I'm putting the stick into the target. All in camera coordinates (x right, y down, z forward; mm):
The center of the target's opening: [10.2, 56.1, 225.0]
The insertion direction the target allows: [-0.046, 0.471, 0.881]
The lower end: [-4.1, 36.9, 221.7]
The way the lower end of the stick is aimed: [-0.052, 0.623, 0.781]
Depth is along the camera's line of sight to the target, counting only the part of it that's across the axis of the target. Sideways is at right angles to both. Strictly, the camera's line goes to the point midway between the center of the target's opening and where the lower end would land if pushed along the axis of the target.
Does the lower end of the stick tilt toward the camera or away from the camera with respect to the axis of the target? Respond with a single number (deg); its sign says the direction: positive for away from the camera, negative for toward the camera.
-10
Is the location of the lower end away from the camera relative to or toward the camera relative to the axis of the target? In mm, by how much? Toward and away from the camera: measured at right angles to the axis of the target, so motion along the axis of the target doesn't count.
away, 12 mm
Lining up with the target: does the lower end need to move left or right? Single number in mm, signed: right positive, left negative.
18
